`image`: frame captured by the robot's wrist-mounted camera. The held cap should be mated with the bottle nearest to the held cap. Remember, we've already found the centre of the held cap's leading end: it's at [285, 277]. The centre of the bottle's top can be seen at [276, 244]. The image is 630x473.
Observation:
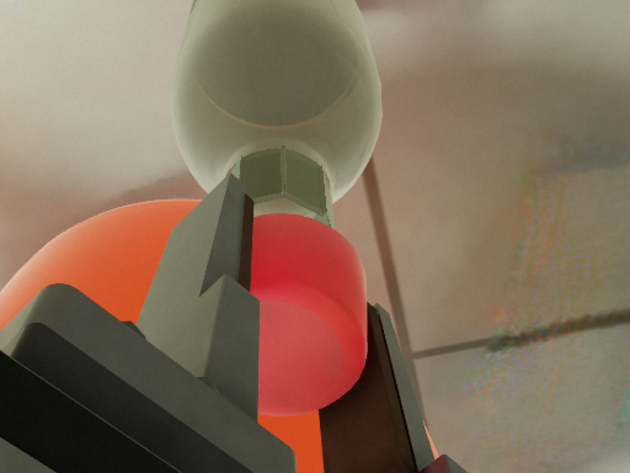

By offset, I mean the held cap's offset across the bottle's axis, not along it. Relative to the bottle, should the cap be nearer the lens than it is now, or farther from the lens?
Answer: Farther

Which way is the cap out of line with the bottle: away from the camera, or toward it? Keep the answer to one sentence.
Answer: It is out of line toward the camera.

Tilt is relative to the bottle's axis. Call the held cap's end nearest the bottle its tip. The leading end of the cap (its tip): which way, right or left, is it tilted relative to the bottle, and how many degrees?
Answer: Right, 5°

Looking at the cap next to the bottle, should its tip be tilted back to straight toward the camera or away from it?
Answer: Its tip should be tilted back toward the camera.

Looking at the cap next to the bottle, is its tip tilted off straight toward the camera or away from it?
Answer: Its tip is tilted off away from the camera.
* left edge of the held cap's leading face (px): [207, 274]
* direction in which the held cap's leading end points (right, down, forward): [0.05, -0.53, 0.85]
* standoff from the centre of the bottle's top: 15 mm
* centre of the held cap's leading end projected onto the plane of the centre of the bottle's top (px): [284, 235]
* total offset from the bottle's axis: 3 mm
